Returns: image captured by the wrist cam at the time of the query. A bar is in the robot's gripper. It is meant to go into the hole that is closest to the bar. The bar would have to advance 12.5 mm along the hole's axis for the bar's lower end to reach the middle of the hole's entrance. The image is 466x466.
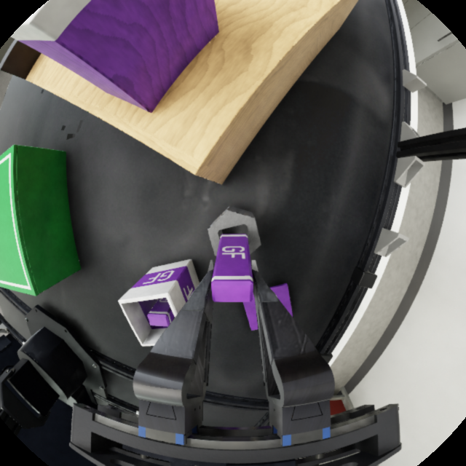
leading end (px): [234, 241]
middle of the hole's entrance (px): [234, 237]
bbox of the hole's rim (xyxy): [217, 223, 251, 250]
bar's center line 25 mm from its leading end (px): [233, 256]
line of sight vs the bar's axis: 23.2°
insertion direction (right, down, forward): [0.03, -0.20, 0.98]
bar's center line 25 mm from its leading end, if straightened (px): [233, 250]

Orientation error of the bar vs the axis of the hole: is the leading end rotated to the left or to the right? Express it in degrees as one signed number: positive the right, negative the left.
-0.6

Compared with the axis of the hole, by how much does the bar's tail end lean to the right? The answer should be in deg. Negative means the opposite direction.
0.6

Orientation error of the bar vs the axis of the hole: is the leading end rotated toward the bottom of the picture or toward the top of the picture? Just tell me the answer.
up

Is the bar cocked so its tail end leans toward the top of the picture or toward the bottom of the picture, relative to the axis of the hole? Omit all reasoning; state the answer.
down

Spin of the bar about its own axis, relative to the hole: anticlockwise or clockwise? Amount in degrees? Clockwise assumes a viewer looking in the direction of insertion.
13.4° clockwise

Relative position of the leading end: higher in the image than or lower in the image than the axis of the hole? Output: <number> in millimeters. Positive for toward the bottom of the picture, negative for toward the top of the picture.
0.3

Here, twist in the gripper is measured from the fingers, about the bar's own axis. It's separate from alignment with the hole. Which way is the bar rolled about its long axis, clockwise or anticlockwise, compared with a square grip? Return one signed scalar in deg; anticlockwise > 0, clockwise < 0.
-1.0
